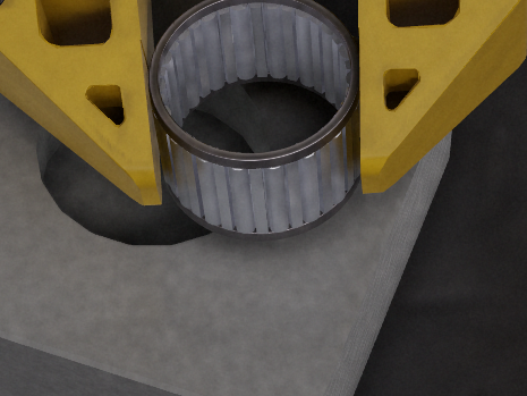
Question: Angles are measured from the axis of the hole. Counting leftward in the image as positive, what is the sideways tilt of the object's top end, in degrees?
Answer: 4.0°
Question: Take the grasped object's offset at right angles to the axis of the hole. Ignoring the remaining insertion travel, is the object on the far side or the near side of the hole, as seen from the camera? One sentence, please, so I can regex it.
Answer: It is on the near side.
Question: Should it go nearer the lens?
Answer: No
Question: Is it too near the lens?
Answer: Yes
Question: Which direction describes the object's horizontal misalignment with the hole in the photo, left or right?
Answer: Right
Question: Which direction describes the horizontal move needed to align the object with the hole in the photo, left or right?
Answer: Left
